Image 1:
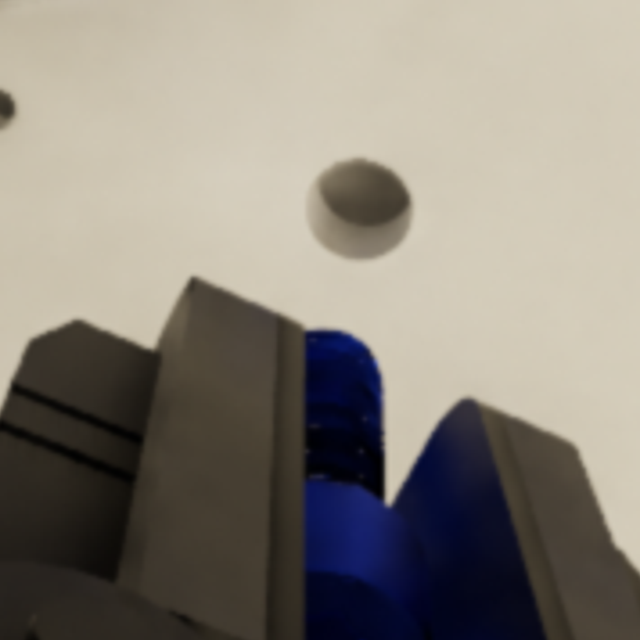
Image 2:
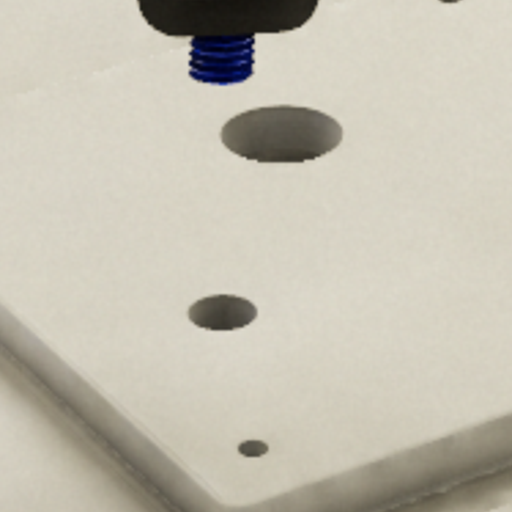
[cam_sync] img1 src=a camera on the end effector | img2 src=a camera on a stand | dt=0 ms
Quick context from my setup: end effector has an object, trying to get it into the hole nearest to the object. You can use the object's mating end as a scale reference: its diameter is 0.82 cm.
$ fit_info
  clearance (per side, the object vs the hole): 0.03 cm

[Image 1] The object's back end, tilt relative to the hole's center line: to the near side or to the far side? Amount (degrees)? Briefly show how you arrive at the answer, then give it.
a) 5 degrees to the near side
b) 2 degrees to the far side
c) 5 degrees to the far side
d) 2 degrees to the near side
Leading end at [320, 382]
20 mm back along its center line: [312, 568]
If it were straight, that would be at [280, 535]
The difference has a component of 25.5 px to the far side
At about 15.56 px/mm, that's 25.5 / 15.56 = 1.6 mm
Its back end leans asin(1.6 / 20) = 5° that way, so its leading end points to the near side
Answer: c
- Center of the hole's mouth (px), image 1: [357, 210]
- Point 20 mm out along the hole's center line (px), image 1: [333, 295]
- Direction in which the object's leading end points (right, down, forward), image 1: [-0.02, -0.63, 0.77]
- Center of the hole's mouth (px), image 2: [222, 312]
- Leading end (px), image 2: [220, 74]
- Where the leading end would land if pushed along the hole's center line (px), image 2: [225, 308]
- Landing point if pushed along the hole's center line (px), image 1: [365, 219]
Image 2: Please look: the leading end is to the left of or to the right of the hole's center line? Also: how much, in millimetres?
0.5 mm right
